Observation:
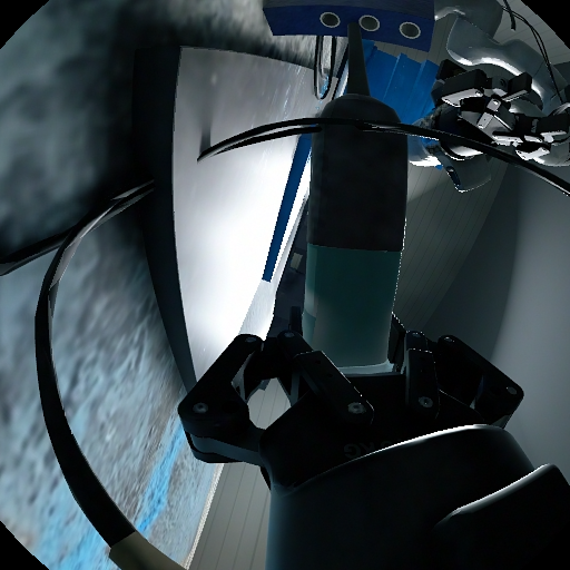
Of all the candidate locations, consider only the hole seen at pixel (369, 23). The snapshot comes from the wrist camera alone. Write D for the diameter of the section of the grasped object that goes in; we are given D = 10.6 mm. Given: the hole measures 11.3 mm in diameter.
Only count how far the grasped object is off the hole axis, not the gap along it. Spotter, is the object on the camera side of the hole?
No
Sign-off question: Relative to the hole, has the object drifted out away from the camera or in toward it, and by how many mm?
Out away from the camera, 3.6 mm
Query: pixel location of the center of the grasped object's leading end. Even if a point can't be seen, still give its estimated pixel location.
[353, 25]
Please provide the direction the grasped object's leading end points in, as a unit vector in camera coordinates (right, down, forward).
[0.03, -0.96, -0.27]
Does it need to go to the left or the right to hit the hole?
right
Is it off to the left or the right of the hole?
left
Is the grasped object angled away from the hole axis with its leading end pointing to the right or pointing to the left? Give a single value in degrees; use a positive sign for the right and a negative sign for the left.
-17
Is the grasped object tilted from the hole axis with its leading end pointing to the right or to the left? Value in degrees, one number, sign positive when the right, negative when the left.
-17
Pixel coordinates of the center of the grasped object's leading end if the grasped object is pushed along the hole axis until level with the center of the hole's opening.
[355, 22]
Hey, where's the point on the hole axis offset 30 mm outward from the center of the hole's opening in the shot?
[361, 43]
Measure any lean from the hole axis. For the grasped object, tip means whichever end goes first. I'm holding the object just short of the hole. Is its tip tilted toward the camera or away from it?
Toward the camera.
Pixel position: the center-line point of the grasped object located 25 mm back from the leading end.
[356, 52]
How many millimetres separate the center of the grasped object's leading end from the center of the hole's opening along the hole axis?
5.6 mm
